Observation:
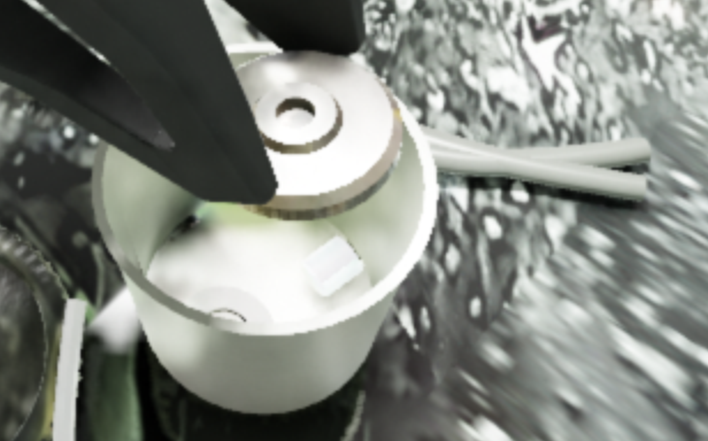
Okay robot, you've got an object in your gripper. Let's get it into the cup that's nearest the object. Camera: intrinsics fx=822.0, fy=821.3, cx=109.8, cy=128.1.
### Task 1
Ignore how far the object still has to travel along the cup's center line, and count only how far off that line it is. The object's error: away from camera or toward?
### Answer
Toward the camera.
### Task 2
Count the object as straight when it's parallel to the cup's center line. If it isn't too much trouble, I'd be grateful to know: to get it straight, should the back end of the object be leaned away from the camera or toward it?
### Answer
Toward
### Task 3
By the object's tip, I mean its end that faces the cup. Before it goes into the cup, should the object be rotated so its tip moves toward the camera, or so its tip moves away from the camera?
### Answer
It should be rotated so its tip moves away from the camera.
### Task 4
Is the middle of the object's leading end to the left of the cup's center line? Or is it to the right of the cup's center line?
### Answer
right
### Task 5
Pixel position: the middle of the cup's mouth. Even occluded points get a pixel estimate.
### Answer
x=258, y=172
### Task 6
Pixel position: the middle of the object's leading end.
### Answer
x=297, y=139
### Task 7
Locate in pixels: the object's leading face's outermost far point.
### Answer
x=299, y=66
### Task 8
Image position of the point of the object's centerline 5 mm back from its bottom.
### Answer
x=295, y=120
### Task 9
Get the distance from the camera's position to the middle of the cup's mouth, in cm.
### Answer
14.8 cm
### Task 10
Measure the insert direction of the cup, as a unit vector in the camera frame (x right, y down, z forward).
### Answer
[0.14, 0.57, 0.81]
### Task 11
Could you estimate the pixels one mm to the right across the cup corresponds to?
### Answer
5.7
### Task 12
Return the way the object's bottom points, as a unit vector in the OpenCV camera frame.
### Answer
[0.21, 0.61, 0.76]
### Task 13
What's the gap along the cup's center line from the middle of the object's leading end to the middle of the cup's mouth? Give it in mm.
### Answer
16 mm
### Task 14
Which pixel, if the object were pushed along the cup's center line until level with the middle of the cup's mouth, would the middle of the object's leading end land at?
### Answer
x=292, y=191
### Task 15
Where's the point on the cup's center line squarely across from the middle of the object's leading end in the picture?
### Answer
x=259, y=119
